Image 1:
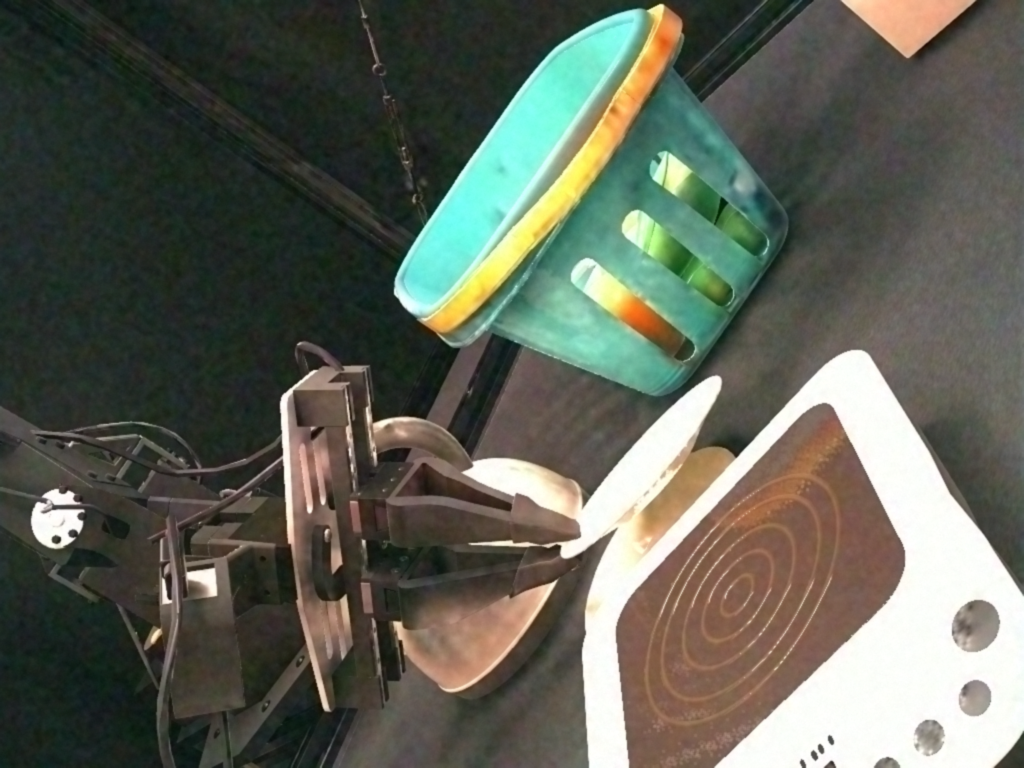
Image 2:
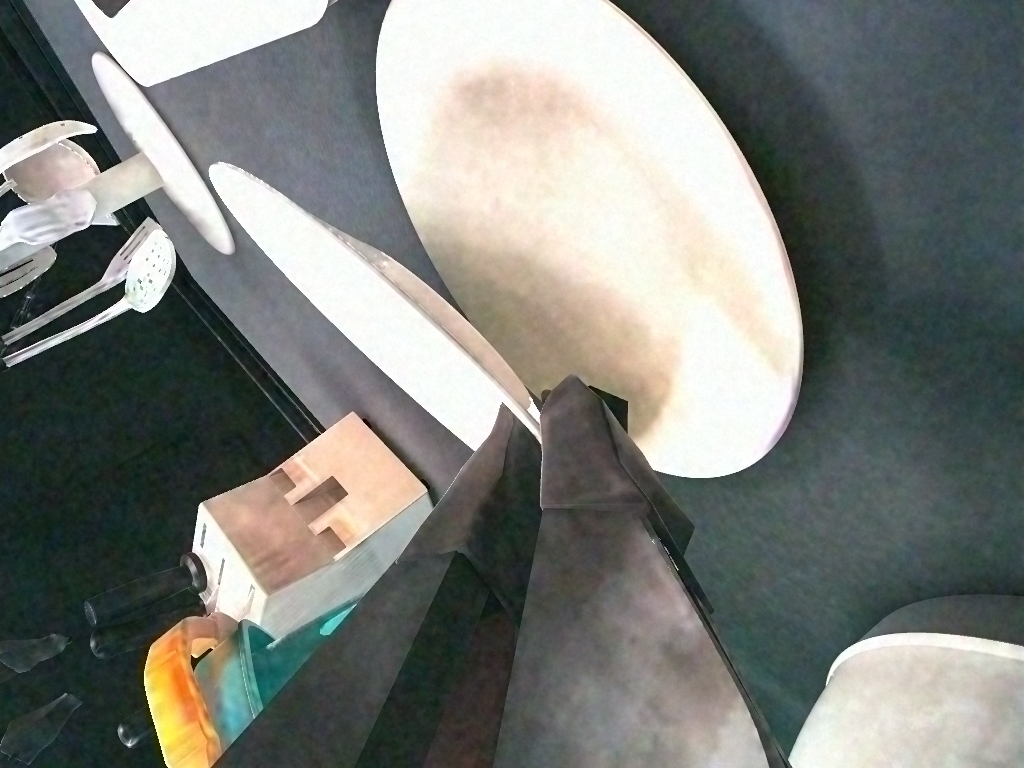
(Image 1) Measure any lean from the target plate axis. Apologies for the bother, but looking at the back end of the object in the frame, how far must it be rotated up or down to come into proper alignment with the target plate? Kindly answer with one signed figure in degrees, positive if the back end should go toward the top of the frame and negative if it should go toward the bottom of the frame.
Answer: -7°
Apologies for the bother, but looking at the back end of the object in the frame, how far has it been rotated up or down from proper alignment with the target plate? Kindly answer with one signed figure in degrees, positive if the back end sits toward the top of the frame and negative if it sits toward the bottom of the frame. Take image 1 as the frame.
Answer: +7°
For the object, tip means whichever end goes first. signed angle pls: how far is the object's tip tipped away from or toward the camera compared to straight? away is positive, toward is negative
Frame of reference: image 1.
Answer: -12°
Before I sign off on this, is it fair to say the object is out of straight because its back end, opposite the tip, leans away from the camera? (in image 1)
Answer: Yes
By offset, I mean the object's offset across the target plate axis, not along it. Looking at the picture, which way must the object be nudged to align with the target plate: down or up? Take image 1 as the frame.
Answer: Down
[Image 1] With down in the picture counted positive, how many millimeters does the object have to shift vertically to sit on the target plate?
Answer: 22 mm
